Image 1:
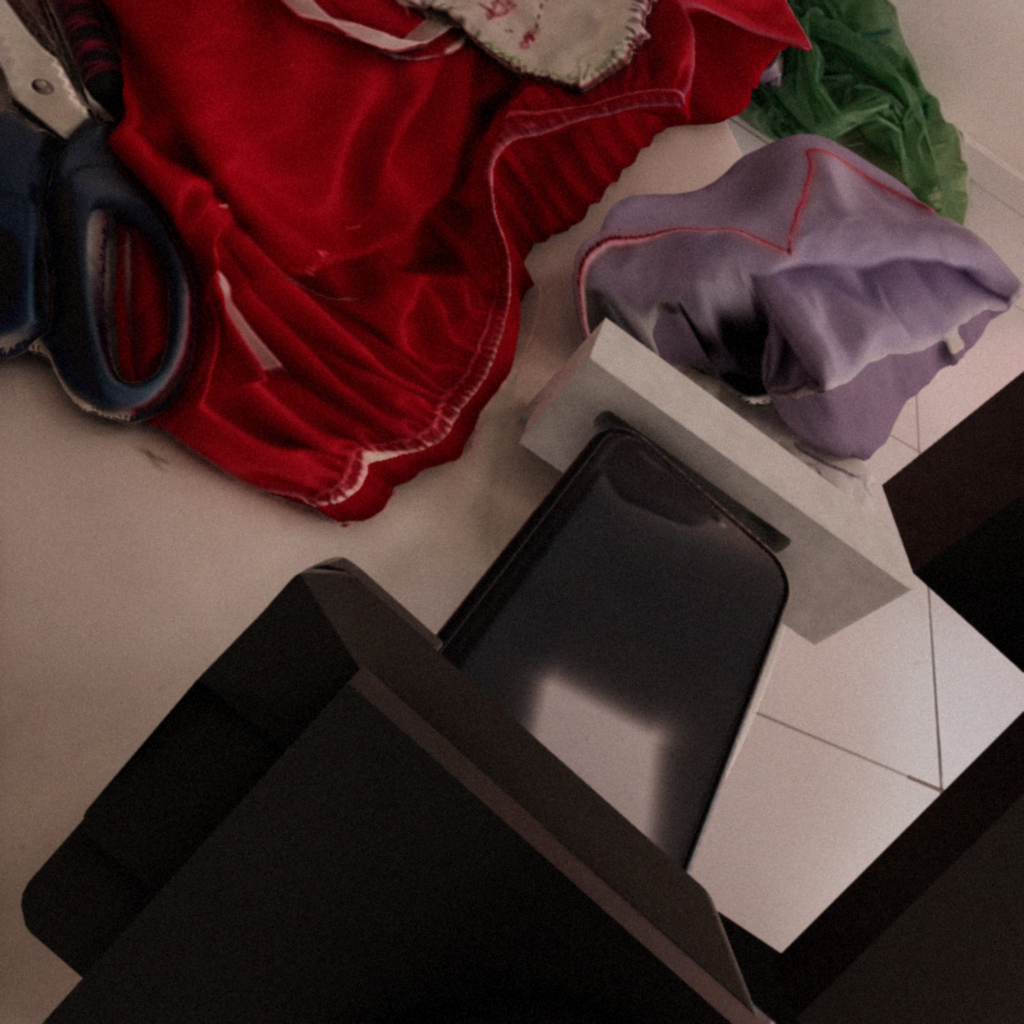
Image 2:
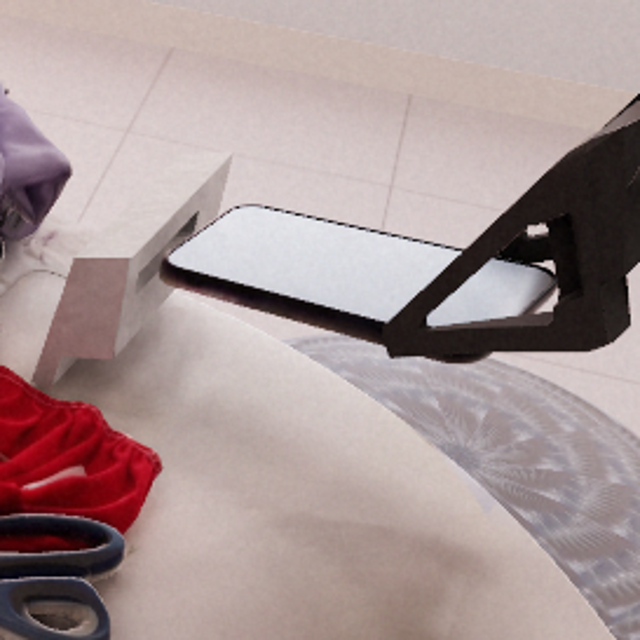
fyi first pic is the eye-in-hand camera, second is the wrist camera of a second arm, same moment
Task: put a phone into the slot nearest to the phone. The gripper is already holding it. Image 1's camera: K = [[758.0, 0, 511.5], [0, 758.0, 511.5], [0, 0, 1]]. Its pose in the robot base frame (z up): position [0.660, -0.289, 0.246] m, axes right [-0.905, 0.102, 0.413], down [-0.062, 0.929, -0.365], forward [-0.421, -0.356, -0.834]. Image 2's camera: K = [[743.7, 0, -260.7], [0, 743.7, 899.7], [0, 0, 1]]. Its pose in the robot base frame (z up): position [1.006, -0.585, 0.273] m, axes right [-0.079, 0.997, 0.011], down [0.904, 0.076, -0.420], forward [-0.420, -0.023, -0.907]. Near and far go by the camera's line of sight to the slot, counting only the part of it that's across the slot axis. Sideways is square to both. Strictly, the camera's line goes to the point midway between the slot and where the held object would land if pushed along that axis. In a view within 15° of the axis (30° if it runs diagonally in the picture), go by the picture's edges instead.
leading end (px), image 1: [701, 497]
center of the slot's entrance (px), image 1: [692, 485]
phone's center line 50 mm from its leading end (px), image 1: [647, 595]
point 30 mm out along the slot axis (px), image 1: [683, 541]
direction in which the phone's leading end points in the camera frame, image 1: [0.48, -0.58, 0.66]
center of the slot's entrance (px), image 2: [167, 252]
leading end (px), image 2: [193, 239]
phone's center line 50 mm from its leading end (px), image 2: [284, 261]
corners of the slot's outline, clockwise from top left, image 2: [199, 208], [194, 233], [133, 298], [138, 273]
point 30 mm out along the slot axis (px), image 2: [226, 252]
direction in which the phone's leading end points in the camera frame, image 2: [-0.67, -0.61, 0.42]
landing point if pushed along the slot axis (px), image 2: [170, 239]
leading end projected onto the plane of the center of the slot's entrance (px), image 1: [704, 477]
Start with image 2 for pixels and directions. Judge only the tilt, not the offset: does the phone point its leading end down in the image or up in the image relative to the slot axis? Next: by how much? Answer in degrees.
up, 11°
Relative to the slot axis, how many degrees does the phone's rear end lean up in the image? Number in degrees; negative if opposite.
-11
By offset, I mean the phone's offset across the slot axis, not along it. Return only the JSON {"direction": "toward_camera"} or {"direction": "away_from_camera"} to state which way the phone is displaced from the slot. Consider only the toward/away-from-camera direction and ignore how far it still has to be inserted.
{"direction": "toward_camera"}
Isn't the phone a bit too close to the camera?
Yes
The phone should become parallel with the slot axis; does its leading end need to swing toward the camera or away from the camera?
toward
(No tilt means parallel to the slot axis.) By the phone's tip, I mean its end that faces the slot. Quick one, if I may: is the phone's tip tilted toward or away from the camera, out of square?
Away
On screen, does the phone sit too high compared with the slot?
Yes
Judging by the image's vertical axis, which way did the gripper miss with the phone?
Up
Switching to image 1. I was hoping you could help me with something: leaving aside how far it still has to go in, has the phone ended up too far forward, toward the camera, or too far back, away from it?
forward
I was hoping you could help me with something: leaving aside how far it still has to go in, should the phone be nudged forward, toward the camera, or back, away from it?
back
